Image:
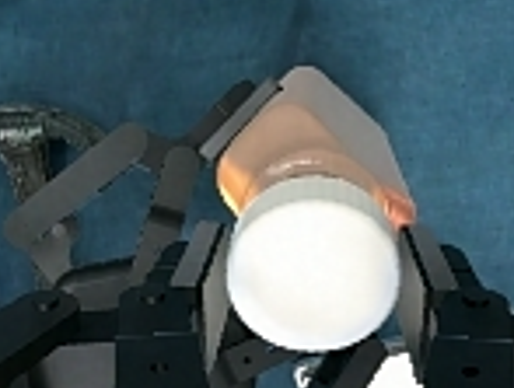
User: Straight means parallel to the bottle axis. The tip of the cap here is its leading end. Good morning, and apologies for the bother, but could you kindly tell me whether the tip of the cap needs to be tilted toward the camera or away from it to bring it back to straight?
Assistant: Away
